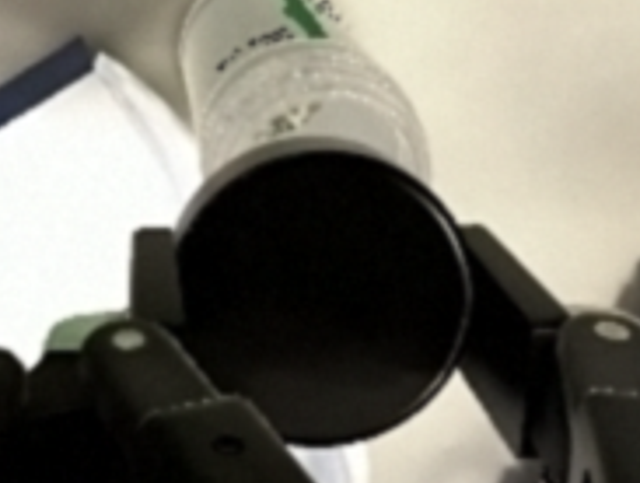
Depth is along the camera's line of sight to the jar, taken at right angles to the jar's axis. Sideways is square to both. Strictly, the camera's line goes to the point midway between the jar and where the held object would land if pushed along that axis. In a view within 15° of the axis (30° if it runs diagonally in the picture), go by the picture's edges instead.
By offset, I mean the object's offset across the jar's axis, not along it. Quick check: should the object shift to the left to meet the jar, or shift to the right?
It should shift to the right.

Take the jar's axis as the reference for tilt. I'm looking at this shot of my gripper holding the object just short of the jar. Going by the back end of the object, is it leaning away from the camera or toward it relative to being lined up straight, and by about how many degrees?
Toward the camera, 11°

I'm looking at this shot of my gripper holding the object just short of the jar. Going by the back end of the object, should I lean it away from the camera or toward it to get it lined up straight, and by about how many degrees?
Away from the camera, 11°
